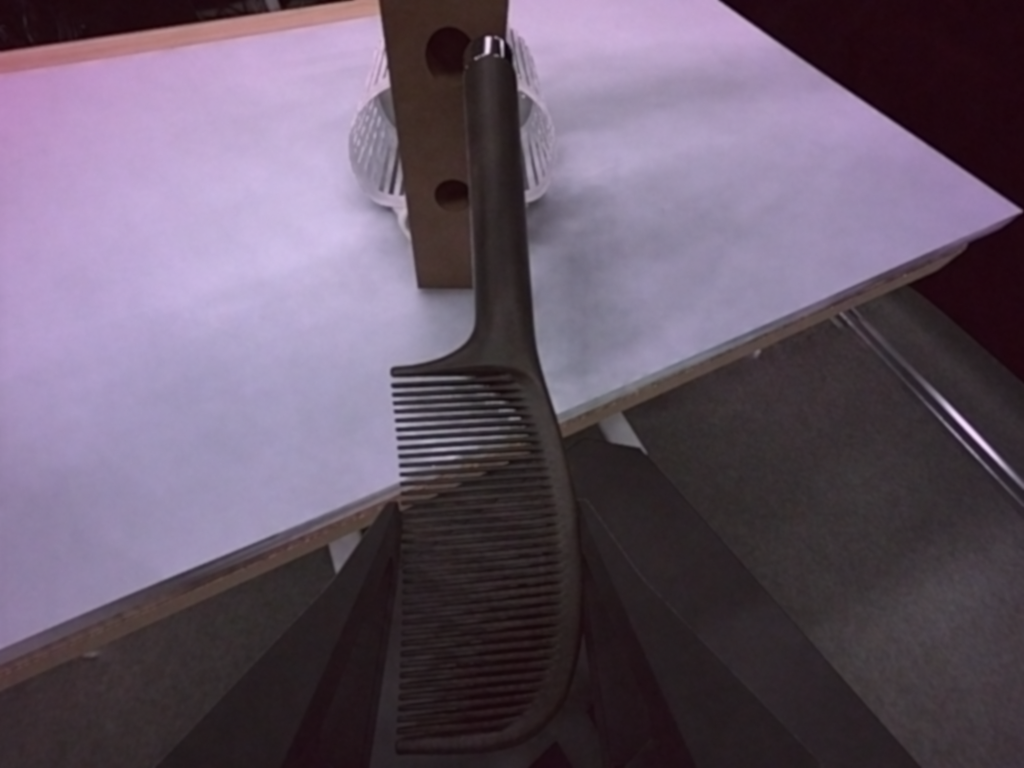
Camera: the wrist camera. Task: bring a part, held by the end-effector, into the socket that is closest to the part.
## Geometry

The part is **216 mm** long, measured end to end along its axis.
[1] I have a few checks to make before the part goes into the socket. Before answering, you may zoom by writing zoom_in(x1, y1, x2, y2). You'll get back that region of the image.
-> zoom_in(370, 0, 650, 280)
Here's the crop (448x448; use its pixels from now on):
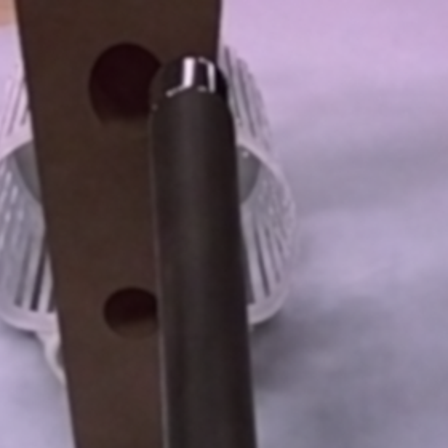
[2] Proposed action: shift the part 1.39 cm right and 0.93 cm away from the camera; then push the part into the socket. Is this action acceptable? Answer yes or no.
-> No. That move goes the wrong way. Tilt the part's rear end 16° toward the camera, pivoting on its leading end. Move the part 1.39 cm left and 0.93 cm away from the camera. Then slide it straight in.
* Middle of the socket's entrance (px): (130, 93)
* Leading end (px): (190, 94)
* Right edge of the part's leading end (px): (232, 94)
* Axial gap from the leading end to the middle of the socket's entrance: 2.03 cm
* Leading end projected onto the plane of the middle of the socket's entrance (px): (186, 47)
